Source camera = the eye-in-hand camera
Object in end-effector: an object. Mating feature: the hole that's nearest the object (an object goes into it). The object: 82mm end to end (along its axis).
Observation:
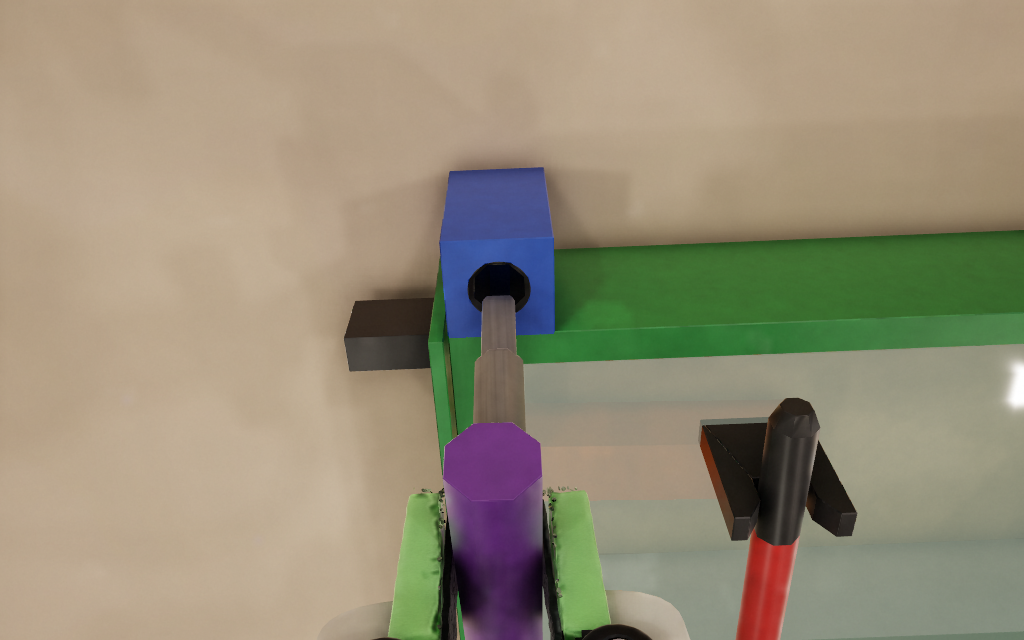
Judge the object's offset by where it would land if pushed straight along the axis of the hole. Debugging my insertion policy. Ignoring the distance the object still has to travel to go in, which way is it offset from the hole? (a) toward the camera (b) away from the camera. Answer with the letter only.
b
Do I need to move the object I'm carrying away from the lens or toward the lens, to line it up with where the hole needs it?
I need to move it toward the lens.
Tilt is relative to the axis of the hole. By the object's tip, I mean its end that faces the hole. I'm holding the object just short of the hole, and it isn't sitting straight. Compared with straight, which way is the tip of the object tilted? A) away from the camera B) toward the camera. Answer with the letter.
B
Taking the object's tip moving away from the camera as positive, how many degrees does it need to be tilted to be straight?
12°
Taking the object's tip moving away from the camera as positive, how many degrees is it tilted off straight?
-12°
